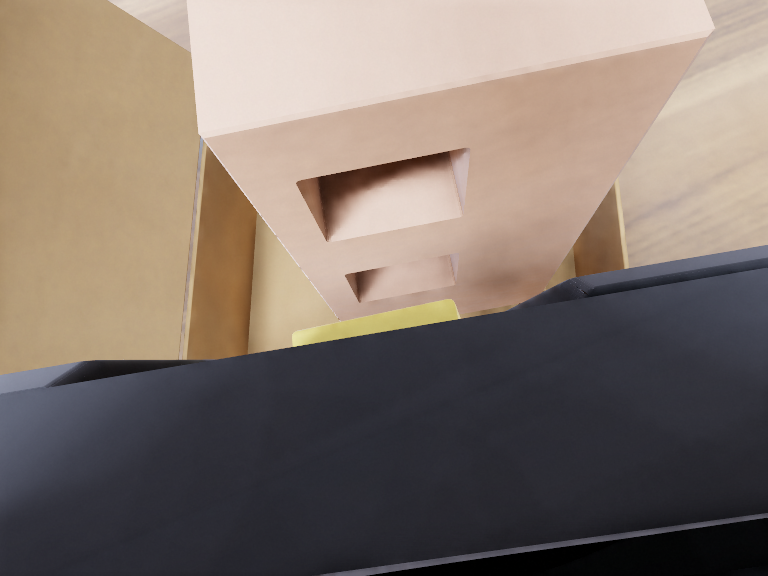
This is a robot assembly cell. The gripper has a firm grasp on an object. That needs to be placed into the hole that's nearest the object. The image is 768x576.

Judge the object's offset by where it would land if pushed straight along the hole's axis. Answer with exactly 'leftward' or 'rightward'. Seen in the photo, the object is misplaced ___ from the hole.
leftward
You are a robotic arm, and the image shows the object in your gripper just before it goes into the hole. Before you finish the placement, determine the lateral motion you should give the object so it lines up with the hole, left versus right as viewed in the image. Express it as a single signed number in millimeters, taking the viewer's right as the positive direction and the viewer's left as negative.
+5 mm
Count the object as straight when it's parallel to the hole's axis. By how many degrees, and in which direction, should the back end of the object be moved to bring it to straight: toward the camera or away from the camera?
5°, away from the camera
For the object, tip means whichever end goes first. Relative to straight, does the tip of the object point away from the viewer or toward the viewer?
away
